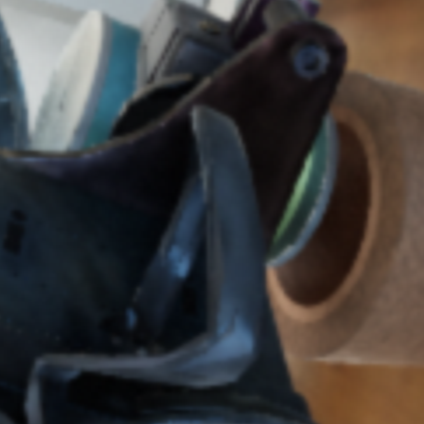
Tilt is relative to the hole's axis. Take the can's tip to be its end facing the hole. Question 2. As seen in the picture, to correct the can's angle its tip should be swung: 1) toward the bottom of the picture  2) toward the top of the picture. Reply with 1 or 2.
2

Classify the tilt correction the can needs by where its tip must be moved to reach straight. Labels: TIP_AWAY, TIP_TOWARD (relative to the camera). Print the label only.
TIP_TOWARD

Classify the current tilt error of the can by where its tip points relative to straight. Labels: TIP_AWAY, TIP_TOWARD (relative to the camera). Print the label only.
TIP_AWAY

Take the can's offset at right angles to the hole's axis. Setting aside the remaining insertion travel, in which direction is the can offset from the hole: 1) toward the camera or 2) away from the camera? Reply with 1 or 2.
2

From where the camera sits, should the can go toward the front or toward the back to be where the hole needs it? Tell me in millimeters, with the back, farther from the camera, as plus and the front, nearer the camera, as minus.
-7.7 mm

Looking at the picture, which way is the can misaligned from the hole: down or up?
Up

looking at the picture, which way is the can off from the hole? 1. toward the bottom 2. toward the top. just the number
2

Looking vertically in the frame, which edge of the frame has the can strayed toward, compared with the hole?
The top edge
